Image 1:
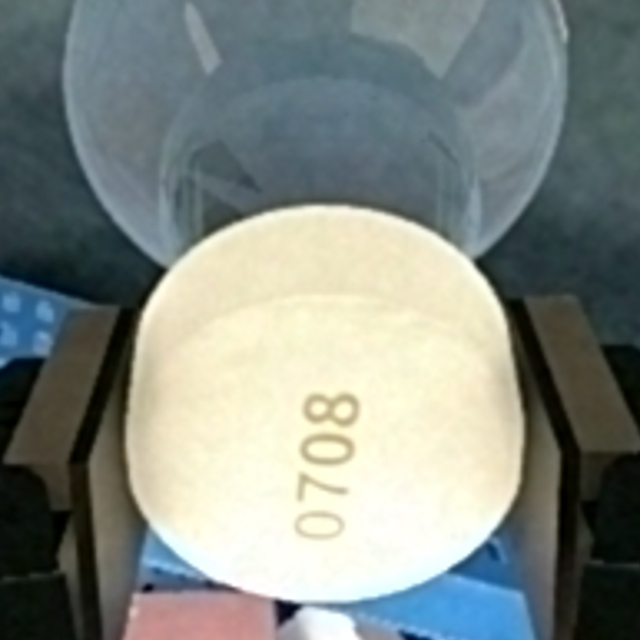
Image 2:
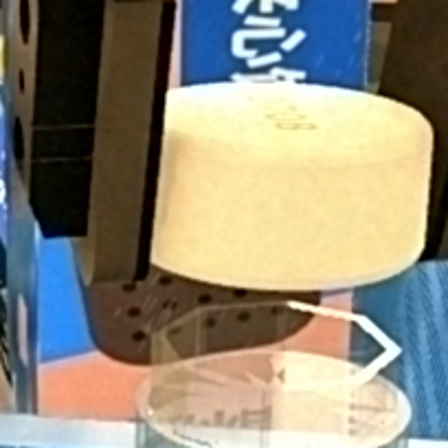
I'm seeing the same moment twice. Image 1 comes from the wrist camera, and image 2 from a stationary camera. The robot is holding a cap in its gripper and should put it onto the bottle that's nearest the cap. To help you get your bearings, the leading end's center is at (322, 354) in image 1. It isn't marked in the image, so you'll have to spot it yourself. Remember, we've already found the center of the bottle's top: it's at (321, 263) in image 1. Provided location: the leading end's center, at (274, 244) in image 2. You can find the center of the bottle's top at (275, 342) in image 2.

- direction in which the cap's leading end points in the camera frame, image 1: [-0.01, -0.62, 0.78]
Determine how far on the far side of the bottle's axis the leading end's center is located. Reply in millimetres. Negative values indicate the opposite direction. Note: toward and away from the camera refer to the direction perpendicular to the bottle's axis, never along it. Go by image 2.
+2.3
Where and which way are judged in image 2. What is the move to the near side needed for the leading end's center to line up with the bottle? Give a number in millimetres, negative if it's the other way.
+2.3
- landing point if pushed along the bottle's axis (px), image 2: (270, 335)
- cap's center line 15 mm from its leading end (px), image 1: (325, 458)
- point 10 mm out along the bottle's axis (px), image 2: (278, 265)
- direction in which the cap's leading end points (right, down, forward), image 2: [-0.03, 0.95, 0.31]
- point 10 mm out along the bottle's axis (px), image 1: (323, 323)
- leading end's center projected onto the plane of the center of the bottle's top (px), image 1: (320, 282)
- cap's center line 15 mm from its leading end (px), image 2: (280, 124)
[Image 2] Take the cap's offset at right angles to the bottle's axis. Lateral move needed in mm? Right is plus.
0.7 mm
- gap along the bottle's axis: 11.9 mm
